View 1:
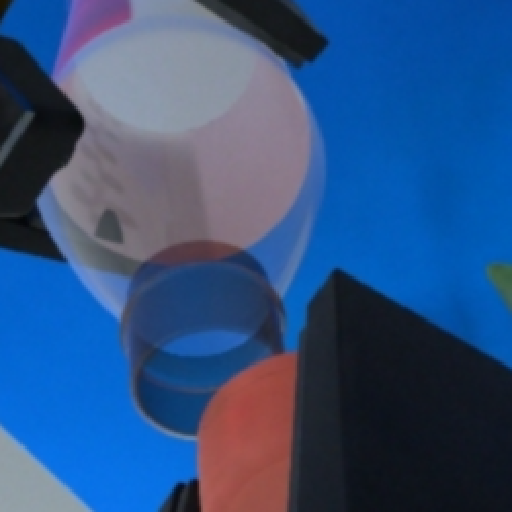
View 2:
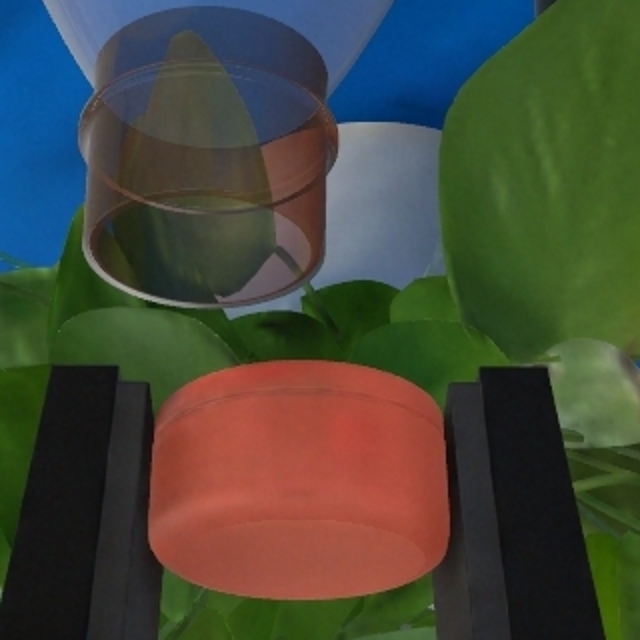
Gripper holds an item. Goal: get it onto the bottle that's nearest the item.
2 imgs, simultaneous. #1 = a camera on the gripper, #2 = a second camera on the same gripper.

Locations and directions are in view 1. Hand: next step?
Shift the item 12.1 mm left and 3.4 mm away from the camera. Then push it straight on.
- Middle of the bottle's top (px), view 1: [211, 385]
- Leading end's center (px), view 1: [302, 428]
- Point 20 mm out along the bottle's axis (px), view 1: [223, 485]
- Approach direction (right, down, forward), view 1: [-0.17, -0.61, 0.78]
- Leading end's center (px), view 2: [299, 421]
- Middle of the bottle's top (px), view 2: [203, 253]
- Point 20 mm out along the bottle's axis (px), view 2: [195, 431]
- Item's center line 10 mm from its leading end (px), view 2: [299, 513]
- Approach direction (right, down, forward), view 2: [0.02, -0.87, 0.50]
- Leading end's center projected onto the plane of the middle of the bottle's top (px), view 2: [300, 288]
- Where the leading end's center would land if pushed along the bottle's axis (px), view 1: [284, 355]

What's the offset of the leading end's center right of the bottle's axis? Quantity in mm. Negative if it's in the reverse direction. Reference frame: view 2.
10.4

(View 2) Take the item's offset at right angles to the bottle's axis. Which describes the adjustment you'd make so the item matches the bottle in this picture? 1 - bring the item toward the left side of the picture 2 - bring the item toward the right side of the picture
1

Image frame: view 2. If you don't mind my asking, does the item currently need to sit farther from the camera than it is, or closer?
closer

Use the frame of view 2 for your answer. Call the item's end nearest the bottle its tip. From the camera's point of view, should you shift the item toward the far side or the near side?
The near side
